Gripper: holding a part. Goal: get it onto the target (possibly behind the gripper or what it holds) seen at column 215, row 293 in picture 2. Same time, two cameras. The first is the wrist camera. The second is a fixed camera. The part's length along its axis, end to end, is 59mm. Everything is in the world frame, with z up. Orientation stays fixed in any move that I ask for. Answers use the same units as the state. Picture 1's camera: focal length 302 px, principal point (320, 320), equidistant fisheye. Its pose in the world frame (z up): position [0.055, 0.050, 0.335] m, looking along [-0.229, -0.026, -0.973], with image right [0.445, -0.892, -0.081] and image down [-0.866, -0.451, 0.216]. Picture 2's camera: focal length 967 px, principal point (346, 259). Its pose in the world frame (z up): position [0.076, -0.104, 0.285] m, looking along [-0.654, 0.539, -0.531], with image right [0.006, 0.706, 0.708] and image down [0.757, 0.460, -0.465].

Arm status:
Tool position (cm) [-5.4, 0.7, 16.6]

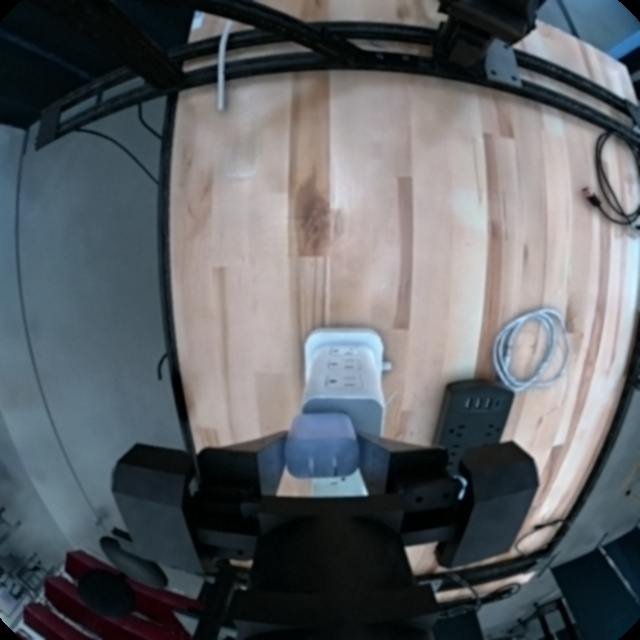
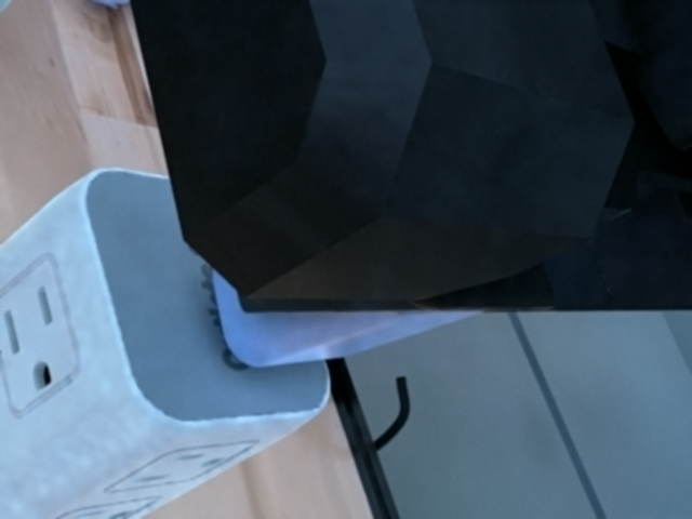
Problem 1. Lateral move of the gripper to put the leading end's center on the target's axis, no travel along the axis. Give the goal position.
[-5.2, -0.9, 16.6]
